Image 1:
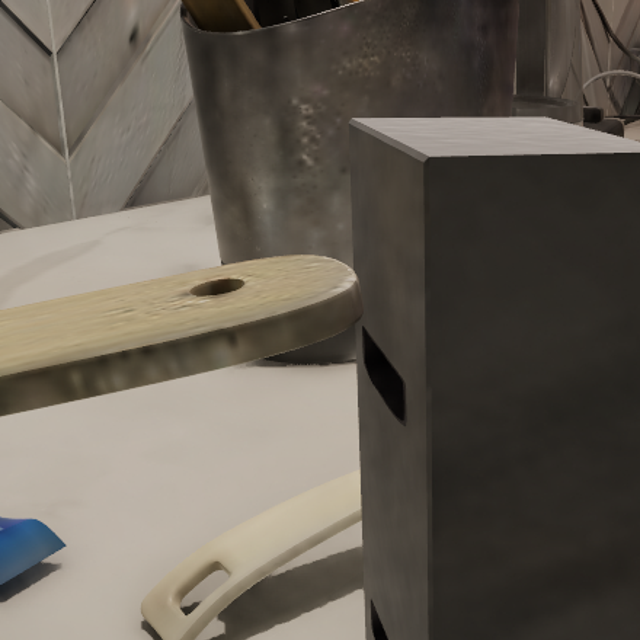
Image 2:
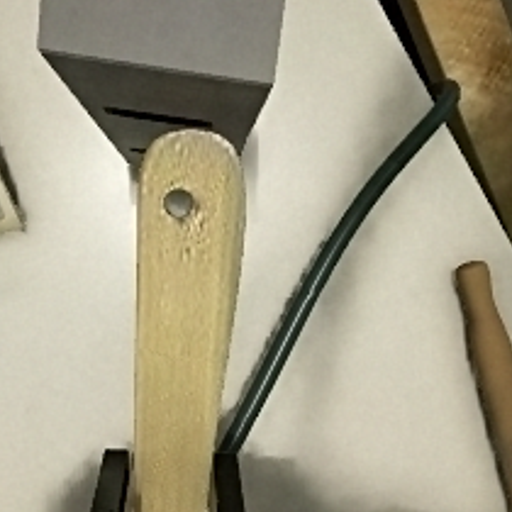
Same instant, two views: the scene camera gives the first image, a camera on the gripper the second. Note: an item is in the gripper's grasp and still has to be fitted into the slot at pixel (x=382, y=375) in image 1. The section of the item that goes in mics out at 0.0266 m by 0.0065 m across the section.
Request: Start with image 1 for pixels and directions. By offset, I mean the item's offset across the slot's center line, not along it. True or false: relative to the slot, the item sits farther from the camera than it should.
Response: False

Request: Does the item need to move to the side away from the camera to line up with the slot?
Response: Yes

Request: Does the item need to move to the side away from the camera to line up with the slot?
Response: Yes

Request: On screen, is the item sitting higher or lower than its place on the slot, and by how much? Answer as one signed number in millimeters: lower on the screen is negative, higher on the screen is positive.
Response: +14 mm

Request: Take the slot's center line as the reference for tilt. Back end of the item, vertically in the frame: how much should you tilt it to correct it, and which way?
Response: 9.0°, up

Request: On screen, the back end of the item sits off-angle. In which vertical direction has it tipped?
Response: Down

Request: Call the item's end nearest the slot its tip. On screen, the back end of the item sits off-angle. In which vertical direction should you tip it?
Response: Up
